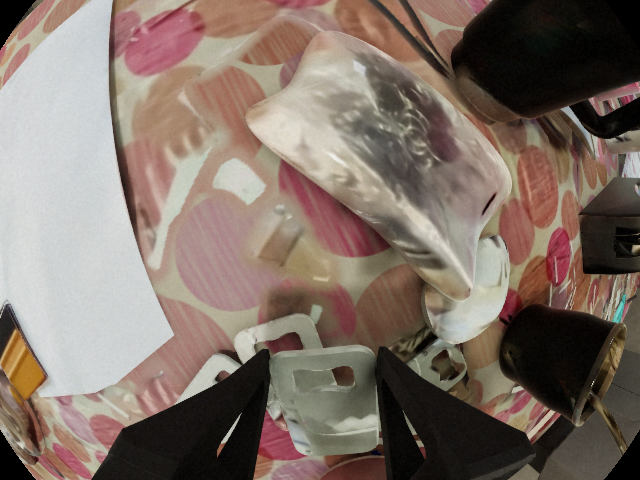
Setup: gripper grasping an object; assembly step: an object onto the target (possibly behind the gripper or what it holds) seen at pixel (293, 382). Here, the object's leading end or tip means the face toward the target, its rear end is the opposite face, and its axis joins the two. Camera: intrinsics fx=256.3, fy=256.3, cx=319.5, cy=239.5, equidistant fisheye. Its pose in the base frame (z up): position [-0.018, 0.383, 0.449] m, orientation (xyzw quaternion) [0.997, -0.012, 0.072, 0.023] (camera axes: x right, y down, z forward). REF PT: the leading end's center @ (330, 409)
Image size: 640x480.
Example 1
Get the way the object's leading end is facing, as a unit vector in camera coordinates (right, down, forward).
[0.04, -0.18, 0.98]
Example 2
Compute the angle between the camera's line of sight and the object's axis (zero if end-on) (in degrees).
48
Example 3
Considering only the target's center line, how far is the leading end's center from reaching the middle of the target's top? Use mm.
29.4 mm
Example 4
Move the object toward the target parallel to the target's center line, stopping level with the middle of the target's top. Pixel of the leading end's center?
(321, 380)
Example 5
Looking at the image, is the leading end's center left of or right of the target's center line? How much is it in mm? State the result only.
17.2 mm right
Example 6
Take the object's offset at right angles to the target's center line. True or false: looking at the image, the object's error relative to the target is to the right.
True
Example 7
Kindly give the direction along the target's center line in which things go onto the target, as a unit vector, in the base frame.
[0.00, 0.00, -1.00]
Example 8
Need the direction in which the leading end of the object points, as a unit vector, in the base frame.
[0.19, 0.13, -0.97]
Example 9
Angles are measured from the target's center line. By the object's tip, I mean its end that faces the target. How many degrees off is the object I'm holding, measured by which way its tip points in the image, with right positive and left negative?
12°
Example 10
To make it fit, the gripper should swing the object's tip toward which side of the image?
Left
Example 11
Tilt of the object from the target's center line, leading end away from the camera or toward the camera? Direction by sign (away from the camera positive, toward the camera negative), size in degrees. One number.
-7
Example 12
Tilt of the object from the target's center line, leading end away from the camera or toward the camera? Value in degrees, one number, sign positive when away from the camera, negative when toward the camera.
-7
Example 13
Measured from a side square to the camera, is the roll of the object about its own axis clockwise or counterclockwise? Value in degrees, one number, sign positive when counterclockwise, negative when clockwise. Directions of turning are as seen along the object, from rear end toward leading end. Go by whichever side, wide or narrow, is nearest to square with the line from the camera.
7
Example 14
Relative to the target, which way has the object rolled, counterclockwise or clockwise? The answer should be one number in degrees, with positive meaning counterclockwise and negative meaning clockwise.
-10
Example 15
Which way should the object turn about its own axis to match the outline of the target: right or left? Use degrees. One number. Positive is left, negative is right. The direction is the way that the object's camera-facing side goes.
10
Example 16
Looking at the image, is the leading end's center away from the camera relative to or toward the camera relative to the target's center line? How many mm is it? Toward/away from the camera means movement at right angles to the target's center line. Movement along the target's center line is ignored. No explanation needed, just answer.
2.3 mm away
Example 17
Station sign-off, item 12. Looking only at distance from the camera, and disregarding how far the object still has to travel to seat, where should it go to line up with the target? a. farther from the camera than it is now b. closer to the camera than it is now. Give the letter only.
b
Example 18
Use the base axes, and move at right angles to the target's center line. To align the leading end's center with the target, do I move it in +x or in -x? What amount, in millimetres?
17.3 mm -x
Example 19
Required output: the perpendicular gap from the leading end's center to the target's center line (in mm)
17.3
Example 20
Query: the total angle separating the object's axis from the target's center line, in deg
13
